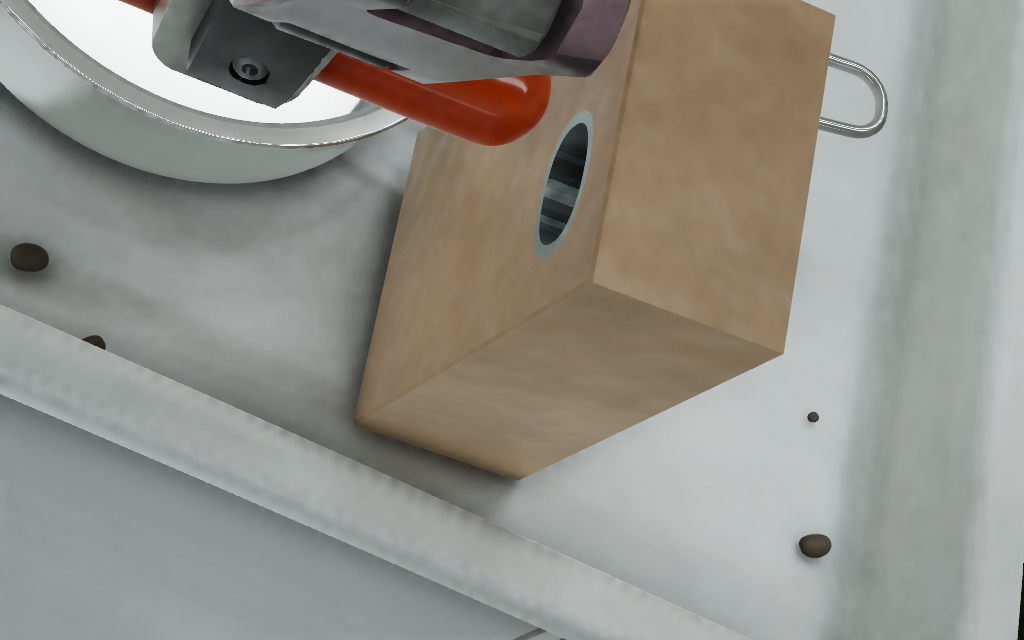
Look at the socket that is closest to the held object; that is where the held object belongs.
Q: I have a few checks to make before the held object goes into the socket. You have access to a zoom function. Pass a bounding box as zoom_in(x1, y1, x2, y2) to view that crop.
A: zoom_in(370, 0, 760, 390)
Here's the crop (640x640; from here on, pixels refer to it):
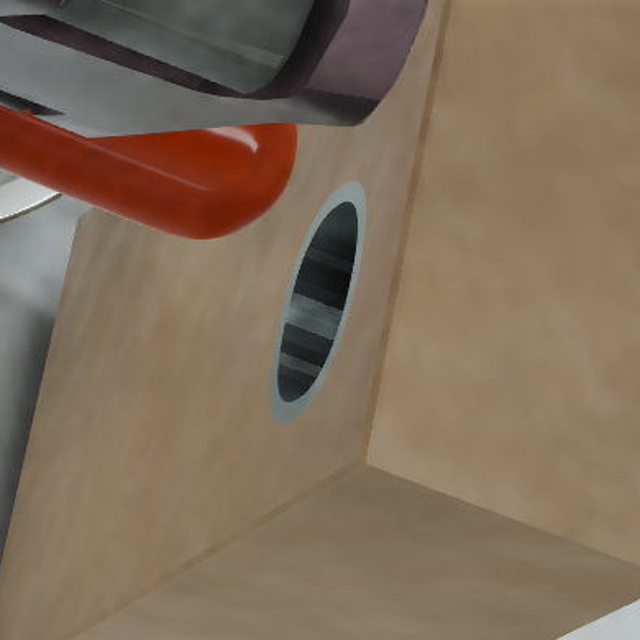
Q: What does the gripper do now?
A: Shift the held object 10 mm down in the image and 6 mm farther from the camera. Then push it straight in.
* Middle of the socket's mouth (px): (317, 301)
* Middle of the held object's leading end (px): (287, 170)
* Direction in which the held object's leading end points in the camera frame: [0.89, 0.31, 0.34]
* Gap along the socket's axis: 9 mm
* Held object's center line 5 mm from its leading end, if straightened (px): (236, 149)
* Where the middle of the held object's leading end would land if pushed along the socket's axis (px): (379, 207)
